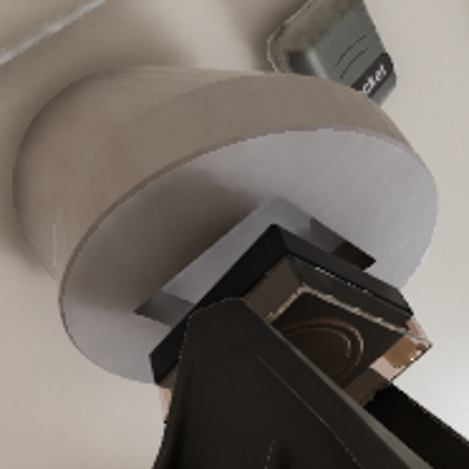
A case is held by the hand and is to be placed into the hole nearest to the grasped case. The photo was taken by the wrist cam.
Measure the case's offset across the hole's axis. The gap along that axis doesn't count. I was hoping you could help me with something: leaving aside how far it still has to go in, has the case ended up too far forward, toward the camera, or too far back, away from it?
forward
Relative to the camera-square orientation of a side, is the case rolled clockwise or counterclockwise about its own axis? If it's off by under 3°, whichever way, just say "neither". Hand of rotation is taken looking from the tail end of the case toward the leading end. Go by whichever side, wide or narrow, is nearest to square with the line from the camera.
counterclockwise
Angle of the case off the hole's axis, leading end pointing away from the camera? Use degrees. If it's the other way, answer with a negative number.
9.0
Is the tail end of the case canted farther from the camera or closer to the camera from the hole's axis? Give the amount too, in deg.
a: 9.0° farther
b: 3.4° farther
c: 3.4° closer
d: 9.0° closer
d
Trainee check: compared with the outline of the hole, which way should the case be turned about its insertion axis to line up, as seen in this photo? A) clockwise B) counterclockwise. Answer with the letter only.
A
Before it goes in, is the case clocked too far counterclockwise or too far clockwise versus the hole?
counterclockwise
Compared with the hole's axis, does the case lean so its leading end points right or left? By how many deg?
right, 0.1°
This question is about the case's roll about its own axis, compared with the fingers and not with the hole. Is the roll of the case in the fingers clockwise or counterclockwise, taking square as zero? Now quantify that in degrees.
counterclockwise, 6.3°
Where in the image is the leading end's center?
(278, 321)
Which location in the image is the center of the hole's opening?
(262, 286)
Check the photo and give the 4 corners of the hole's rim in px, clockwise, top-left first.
(132, 312), (276, 192), (378, 261), (252, 353)
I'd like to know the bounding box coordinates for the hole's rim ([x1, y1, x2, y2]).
[132, 192, 378, 353]
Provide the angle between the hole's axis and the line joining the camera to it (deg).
57.0°
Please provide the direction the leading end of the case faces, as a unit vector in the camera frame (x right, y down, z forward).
[-0.30, -0.55, 0.78]
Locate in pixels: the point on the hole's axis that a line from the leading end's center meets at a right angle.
(278, 325)
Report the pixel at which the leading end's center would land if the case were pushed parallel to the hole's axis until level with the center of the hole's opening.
(261, 282)
